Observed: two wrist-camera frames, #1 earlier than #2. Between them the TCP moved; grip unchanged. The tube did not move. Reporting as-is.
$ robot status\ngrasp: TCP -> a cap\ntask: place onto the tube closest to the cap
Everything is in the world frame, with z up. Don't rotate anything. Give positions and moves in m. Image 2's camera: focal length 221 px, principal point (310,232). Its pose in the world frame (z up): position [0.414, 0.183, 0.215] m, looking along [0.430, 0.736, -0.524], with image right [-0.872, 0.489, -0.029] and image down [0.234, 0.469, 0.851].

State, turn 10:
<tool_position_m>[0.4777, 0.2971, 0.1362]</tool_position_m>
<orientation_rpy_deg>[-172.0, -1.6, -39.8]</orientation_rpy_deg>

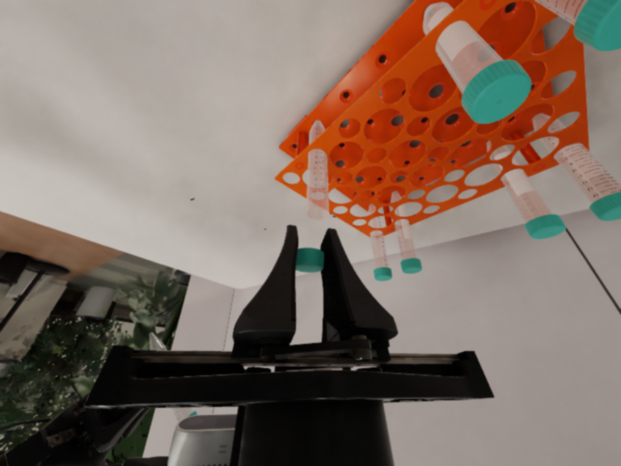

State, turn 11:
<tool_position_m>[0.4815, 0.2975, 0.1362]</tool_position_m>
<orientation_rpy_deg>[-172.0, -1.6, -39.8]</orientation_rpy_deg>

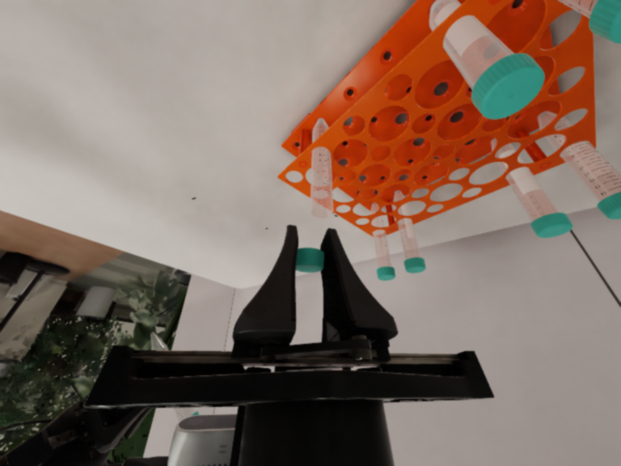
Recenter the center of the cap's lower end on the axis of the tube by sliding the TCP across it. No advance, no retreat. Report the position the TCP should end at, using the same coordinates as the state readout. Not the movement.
[0.4705, 0.2952, 0.1362]

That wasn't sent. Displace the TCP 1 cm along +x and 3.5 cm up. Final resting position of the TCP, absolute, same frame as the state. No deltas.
[0.4915, 0.2975, 0.1712]
